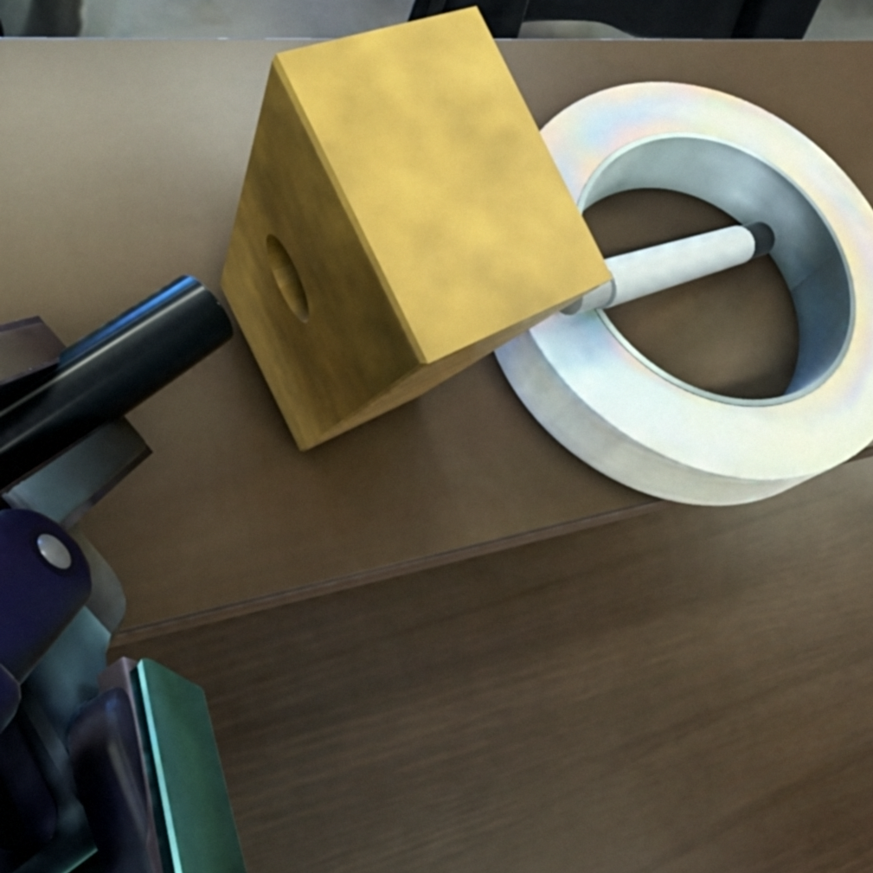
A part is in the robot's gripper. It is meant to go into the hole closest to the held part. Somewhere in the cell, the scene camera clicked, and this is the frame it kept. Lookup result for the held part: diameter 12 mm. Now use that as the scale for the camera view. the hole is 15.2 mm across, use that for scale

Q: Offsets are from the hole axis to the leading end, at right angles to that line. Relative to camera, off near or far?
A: Near

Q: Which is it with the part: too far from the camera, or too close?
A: Too close to the camera, 2 mm.

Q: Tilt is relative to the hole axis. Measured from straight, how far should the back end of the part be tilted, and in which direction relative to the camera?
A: 10°, away from the camera

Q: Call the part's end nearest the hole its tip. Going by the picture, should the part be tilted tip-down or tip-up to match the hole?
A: tip-down

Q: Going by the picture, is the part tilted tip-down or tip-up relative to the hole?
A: tip-up

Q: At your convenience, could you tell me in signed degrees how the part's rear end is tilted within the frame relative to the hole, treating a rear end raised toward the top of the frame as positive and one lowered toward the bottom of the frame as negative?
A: -13°
